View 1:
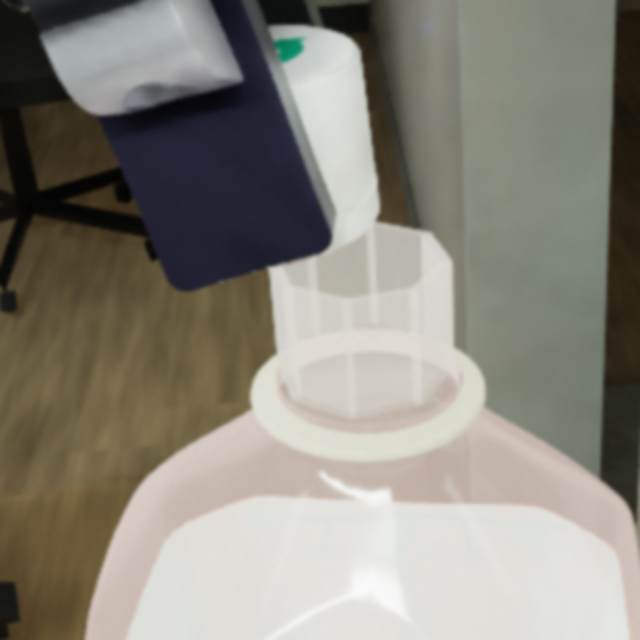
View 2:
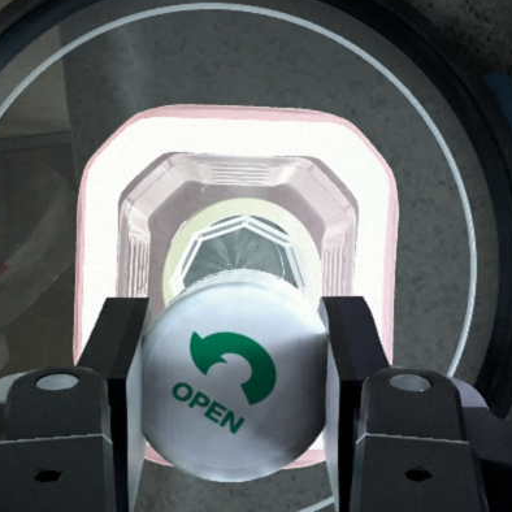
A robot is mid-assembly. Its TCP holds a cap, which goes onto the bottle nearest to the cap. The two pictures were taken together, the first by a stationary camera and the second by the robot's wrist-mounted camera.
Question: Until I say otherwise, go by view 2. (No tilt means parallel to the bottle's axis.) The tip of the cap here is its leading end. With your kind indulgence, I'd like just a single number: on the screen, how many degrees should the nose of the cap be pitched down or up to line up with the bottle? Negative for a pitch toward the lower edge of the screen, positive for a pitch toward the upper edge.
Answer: -2°
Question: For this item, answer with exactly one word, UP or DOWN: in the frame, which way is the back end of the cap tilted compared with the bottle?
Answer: DOWN
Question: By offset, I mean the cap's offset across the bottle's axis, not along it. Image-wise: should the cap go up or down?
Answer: Up
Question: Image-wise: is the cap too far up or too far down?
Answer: Too far down
